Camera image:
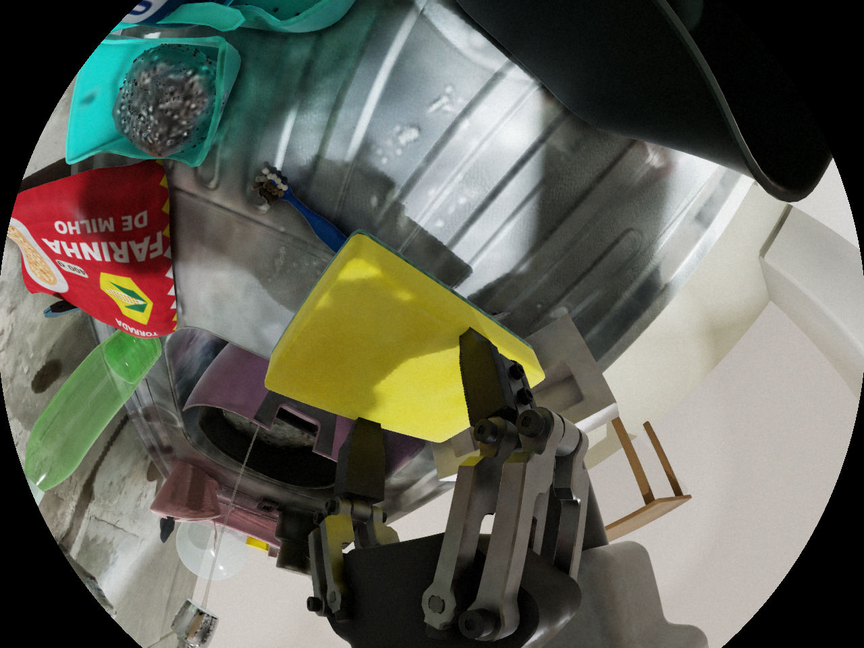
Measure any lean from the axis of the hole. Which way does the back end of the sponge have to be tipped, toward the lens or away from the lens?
Toward the lens

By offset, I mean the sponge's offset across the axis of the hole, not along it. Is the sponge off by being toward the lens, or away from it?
Away from the lens, 13.6 mm.

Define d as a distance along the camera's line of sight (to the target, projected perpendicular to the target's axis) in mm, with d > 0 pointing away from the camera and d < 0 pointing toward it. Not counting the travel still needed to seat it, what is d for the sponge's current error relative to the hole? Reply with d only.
13.6

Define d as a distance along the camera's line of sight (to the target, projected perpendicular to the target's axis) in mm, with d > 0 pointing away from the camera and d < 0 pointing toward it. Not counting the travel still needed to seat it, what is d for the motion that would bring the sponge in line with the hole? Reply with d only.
-13.6

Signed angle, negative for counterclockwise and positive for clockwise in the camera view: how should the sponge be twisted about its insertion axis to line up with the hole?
2°

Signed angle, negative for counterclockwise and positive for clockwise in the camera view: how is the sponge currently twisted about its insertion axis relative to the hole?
-2°

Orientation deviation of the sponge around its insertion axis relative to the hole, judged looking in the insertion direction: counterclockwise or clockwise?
counterclockwise
